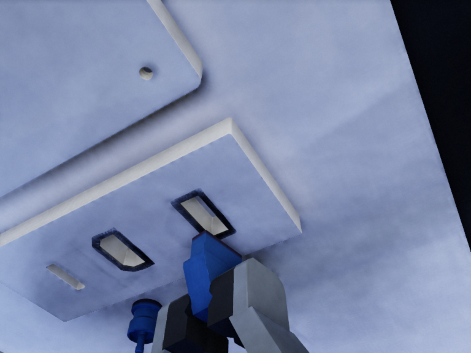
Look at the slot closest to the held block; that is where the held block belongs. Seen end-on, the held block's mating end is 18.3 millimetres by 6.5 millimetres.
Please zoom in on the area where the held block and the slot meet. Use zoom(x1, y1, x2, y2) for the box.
zoom(120, 150, 270, 300)
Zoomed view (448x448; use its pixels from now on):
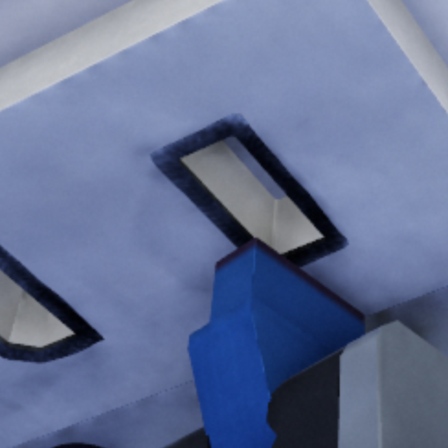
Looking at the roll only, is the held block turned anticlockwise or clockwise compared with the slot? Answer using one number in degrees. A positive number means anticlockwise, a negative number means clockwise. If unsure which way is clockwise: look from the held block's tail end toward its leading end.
11
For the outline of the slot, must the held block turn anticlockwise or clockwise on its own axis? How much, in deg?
clockwise, 11°
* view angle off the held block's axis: 49°
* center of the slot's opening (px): (254, 201)
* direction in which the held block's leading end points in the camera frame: [-0.01, -0.63, 0.78]
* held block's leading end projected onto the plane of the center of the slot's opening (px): (293, 263)
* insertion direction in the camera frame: [0.00, -0.64, 0.77]
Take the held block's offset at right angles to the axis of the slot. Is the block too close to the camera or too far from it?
Too far
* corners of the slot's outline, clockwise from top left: (175, 160), (234, 134), (328, 240), (272, 262)
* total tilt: 1°
